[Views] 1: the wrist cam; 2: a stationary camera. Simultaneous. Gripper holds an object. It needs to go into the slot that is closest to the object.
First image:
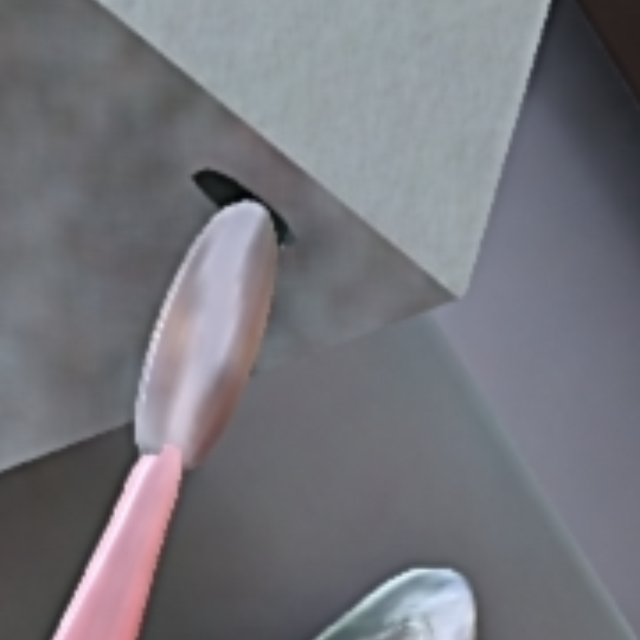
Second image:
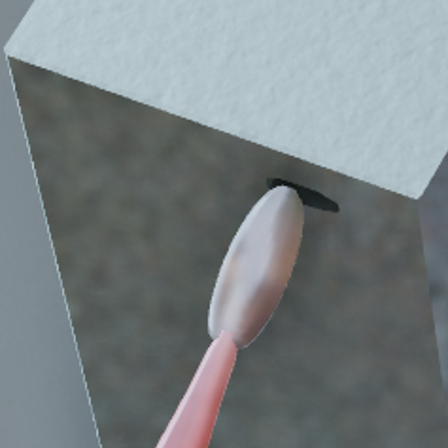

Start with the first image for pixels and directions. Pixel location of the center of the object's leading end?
(254, 209)

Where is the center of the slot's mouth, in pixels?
(245, 208)

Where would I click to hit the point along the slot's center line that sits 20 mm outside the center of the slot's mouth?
(143, 491)

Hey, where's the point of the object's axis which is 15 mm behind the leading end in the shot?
(169, 439)

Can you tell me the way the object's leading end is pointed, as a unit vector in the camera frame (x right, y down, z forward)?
[0.30, -0.89, 0.35]

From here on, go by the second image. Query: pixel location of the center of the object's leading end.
(288, 190)

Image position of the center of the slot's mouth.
(302, 195)

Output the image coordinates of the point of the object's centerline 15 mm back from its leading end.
(231, 330)

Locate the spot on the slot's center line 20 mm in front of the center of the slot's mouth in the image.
(204, 359)

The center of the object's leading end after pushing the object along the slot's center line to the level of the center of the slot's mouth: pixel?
(294, 180)

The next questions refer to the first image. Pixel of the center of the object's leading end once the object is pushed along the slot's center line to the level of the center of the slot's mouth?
(260, 192)

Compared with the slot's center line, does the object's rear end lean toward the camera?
No

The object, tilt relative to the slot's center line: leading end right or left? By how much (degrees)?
Right, 0.3°

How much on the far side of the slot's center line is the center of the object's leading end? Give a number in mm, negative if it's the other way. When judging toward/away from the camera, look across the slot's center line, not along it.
-2.1
